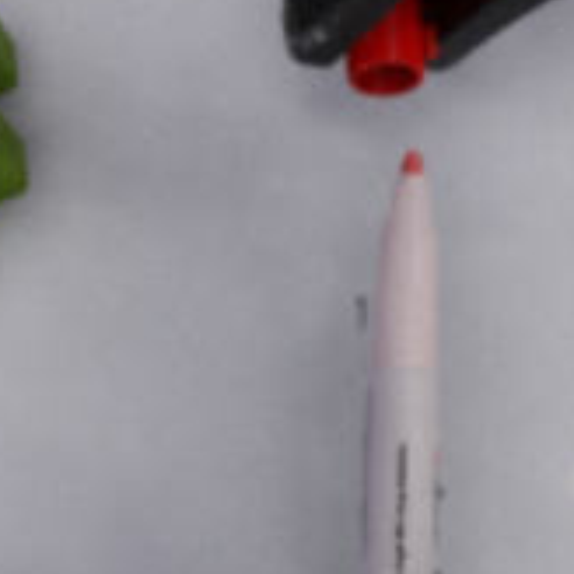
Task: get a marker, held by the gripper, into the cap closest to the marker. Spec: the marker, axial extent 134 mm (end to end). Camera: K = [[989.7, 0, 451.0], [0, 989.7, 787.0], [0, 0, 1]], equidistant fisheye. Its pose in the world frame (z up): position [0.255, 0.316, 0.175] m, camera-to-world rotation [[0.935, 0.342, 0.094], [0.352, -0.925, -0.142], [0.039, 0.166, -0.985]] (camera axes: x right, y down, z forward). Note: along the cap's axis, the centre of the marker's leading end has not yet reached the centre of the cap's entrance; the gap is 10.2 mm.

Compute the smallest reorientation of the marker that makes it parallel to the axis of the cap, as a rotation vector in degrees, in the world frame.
[-4, -2, 6]

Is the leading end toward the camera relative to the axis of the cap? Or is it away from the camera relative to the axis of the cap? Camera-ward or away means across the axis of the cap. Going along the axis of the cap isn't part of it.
Away

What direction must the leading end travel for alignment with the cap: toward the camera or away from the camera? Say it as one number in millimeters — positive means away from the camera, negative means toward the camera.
-4

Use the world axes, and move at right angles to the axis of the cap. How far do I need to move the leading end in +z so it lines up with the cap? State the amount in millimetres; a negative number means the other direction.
4

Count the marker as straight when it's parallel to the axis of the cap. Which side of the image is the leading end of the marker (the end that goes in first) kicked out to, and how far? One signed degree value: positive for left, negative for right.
-6°

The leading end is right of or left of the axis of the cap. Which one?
Right

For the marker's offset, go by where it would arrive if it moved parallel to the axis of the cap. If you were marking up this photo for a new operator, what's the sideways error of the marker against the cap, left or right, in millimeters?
Right, 3 mm

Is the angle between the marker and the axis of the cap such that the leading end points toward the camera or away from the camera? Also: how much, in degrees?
Toward, 4°

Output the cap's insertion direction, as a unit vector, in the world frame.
[-0.42, 0.91, 0.02]
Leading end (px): (413, 151)
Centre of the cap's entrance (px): (386, 79)
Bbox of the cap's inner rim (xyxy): [354, 63, 419, 94]
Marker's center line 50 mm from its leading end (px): (400, 500)
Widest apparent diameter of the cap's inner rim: 65 px
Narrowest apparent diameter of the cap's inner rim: 30 px
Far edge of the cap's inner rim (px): (388, 94)
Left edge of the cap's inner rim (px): (354, 82)
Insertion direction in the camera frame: [-0.08, -0.98, -0.18]
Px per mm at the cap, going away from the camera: 3.4
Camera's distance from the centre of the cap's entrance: 14.6 cm
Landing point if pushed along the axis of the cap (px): (408, 91)
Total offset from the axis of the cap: 5 mm
